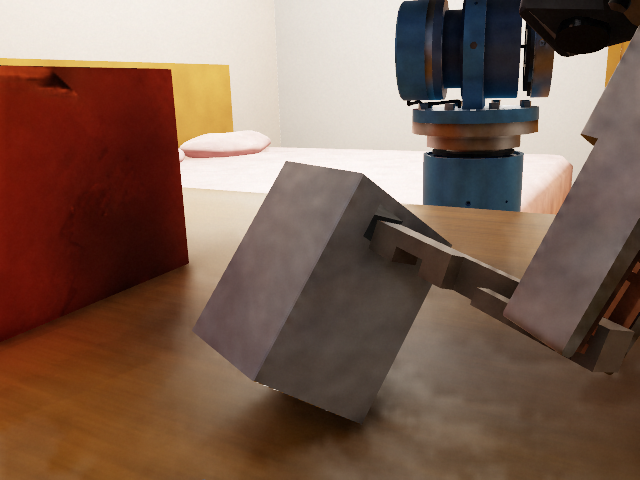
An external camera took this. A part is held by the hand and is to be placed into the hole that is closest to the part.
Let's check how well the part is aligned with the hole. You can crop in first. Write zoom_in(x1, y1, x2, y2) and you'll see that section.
zoom_in(310, 170, 480, 340)
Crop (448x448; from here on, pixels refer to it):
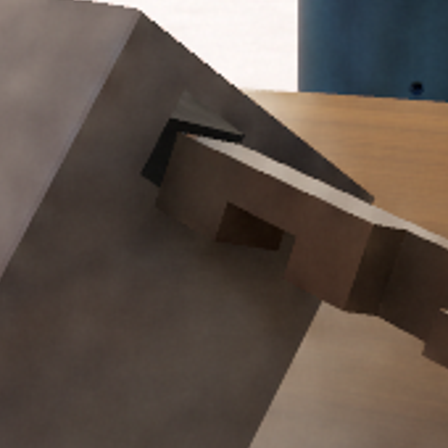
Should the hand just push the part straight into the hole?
Not yet. Tilt the part's back end 7° toward the top of the picture, pivoting on its leading end. Roll it 19° clockwise, as seen from its back end. Shift the part 0.22 cm toward the top of the picture. Then slide it straight in.
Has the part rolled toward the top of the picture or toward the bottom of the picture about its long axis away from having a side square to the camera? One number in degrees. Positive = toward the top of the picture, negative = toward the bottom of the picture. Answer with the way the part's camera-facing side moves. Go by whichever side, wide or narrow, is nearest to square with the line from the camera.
-12
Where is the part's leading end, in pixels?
(197, 175)
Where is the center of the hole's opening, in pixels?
(193, 154)
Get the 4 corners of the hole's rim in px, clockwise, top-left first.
(184, 89), (244, 135), (202, 217), (140, 174)
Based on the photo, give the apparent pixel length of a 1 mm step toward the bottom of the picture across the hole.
8.9
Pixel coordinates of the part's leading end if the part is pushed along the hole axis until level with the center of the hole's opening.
(185, 172)
